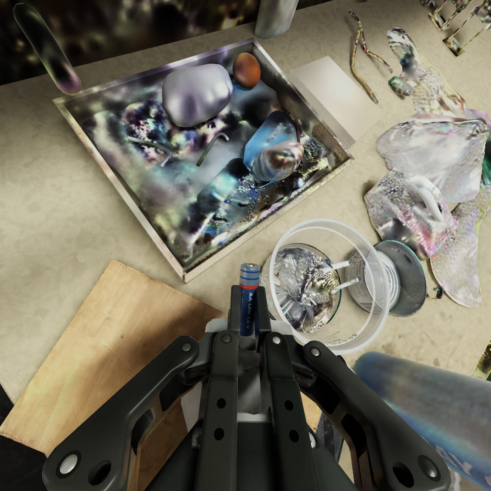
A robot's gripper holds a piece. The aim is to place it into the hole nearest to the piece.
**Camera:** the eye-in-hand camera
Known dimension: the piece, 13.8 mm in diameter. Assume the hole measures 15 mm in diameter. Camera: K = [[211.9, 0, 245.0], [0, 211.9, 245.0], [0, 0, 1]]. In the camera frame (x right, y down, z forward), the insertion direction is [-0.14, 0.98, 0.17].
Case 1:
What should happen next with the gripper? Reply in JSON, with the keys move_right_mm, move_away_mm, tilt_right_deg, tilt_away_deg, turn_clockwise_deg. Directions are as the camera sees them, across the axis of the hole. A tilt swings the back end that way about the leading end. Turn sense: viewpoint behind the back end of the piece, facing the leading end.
{"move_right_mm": 4.3, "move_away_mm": -1.8, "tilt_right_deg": 4, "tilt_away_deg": 0, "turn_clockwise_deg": 0}
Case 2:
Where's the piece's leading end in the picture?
(244, 331)
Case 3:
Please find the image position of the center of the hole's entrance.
(248, 343)
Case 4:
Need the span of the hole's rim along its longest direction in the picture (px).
21
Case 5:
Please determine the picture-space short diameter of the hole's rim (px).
13
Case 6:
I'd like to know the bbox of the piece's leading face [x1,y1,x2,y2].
[235, 326, 254, 336]
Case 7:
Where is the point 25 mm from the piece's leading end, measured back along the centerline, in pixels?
(247, 298)
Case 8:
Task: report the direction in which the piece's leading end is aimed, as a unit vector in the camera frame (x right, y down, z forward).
[-0.08, 0.98, 0.17]
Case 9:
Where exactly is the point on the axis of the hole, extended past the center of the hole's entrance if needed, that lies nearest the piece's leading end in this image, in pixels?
(250, 333)
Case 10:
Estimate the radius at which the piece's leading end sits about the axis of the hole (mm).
5
